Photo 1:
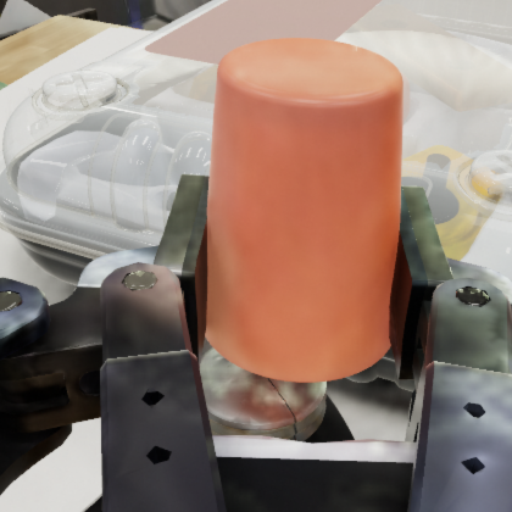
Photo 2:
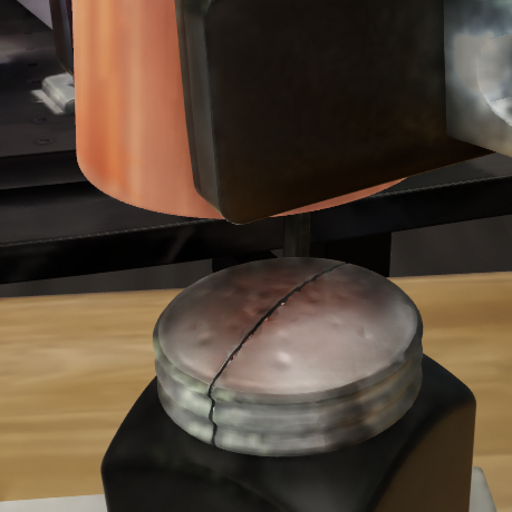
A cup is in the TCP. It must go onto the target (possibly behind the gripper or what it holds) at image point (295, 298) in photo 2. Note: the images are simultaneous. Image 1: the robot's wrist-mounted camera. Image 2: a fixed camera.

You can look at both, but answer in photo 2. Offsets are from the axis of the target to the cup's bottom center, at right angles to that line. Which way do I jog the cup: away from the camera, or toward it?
toward

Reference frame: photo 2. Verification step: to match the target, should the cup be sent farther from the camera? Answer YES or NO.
NO

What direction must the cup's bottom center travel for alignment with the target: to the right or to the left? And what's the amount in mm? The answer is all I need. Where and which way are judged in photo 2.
Right, 3.8 mm

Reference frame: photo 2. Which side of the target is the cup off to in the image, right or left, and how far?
Left, 3.8 mm

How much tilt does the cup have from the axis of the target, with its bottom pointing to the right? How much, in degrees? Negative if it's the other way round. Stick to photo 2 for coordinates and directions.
1
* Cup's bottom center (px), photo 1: (297, 317)
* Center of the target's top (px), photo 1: (257, 372)
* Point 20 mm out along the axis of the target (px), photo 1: (256, 301)
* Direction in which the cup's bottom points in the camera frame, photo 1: [-0.04, 0.78, 0.62]
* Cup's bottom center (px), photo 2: (259, 140)
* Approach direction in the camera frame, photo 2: [0.05, 0.78, 0.63]
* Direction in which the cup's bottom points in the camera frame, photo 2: [0.07, 0.78, 0.63]
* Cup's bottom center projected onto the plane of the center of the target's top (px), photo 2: (262, 267)
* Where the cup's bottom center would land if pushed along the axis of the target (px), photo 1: (295, 372)

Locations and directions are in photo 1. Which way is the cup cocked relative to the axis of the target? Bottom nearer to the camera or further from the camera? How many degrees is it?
Nearer, 1 degree
